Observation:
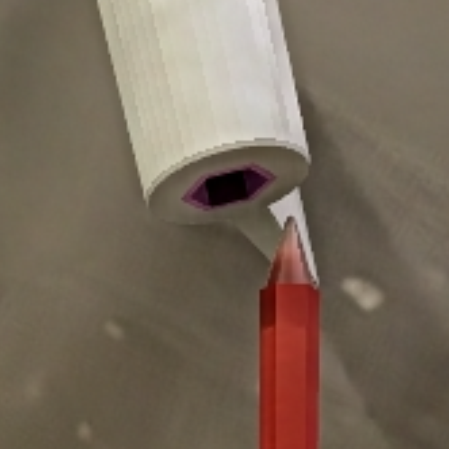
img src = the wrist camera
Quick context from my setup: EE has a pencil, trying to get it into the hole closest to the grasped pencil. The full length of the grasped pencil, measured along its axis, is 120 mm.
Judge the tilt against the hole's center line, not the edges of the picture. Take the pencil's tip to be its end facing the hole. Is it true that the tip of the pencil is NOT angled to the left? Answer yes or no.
yes
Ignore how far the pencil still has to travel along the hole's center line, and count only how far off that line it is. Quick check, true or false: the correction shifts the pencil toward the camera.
True
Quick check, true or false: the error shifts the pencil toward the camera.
False
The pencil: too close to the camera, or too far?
Too far
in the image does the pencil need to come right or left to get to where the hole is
left
